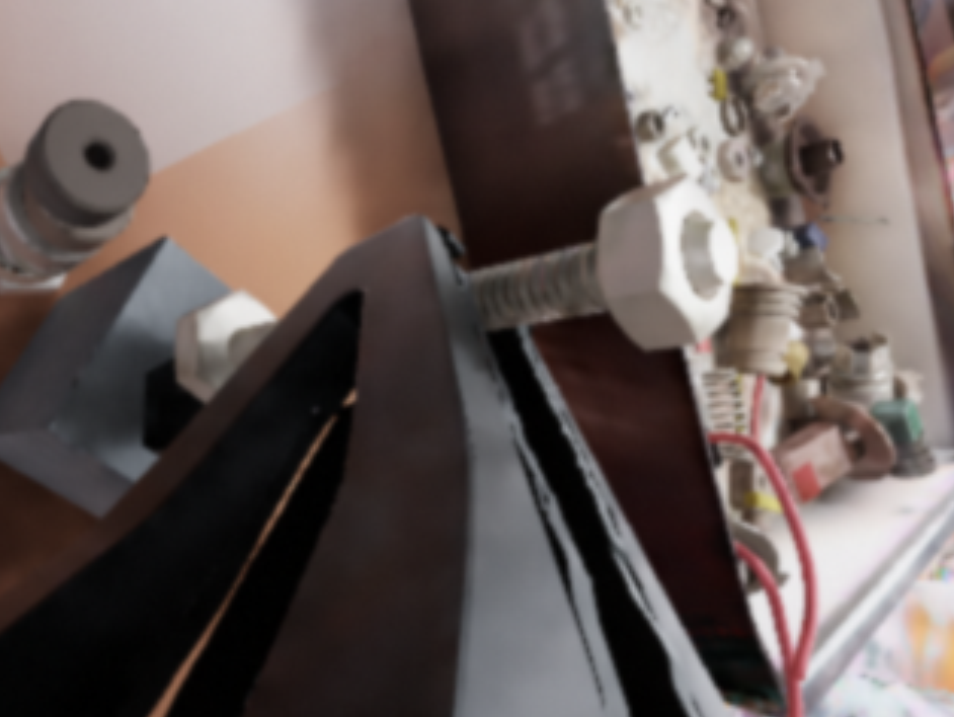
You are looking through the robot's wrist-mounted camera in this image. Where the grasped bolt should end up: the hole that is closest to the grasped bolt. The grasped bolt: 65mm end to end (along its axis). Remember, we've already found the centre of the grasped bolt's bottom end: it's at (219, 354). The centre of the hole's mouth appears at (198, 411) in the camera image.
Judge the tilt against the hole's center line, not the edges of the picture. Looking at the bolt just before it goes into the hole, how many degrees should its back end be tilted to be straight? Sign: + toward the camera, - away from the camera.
+3°
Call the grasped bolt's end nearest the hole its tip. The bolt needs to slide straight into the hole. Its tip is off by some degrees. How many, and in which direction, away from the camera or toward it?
3 degrees, toward the camera.
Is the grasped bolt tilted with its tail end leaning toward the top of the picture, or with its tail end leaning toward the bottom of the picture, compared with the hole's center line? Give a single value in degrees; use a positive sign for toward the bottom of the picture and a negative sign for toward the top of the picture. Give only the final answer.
1
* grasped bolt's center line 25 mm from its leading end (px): (338, 330)
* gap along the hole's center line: 8.4 mm
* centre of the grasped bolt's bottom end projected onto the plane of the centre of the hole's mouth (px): (191, 361)
